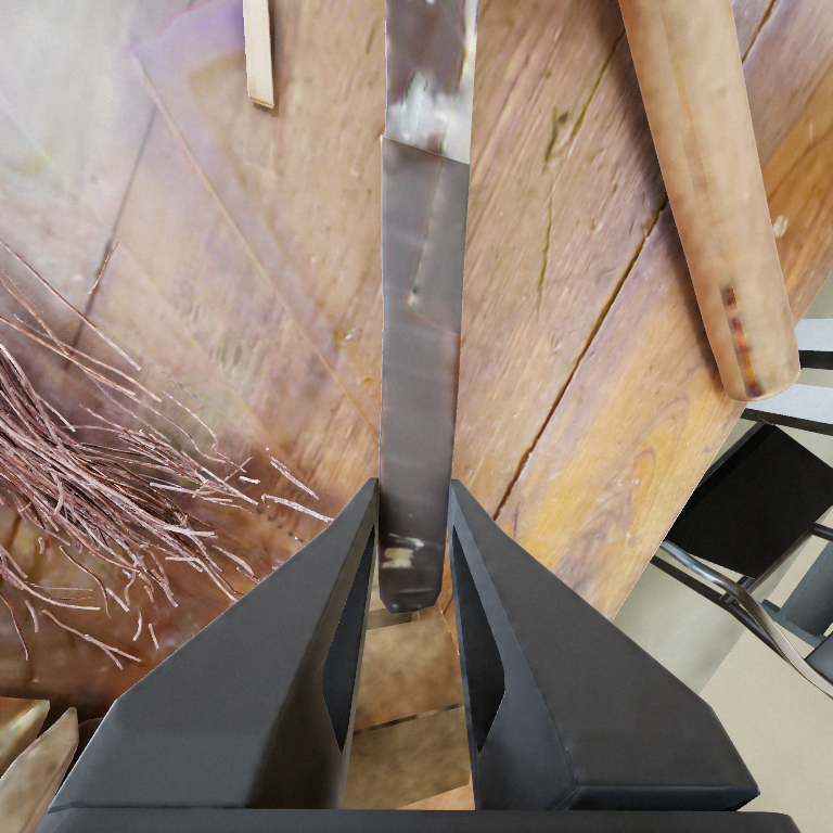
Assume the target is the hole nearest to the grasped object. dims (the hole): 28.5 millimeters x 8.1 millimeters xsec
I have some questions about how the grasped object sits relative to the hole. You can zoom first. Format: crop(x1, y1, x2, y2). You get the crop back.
crop(270, 370, 560, 660)
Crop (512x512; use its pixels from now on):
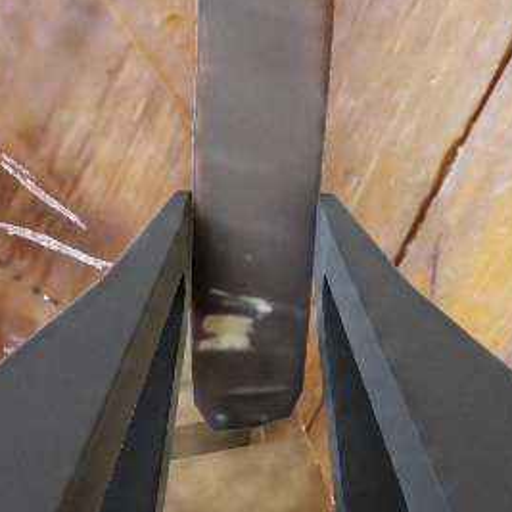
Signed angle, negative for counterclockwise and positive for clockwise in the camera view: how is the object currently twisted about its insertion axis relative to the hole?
5°
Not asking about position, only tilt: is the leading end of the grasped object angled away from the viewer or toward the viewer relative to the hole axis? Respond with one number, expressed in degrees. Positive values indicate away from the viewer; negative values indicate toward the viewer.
0
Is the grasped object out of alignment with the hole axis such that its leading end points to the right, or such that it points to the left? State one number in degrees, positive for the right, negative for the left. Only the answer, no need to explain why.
0
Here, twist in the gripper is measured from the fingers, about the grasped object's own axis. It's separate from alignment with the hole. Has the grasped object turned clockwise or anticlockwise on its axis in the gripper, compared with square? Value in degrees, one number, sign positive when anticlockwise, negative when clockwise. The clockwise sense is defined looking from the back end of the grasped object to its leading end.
9
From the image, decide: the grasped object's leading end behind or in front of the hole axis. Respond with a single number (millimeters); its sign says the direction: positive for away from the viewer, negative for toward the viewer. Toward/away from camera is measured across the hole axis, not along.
0.2
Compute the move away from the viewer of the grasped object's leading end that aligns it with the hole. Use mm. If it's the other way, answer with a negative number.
-0.2
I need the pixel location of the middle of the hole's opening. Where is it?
[196, 438]
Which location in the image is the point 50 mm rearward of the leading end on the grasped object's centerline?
[254, 205]
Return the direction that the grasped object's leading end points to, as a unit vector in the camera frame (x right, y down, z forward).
[-0.04, 0.97, 0.25]
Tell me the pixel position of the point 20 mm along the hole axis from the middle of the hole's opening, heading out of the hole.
[197, 356]
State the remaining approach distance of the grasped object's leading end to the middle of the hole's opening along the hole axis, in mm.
3.0 mm
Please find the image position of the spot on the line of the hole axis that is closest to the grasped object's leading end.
[196, 426]
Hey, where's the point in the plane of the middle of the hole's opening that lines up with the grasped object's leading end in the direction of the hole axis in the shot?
[244, 437]
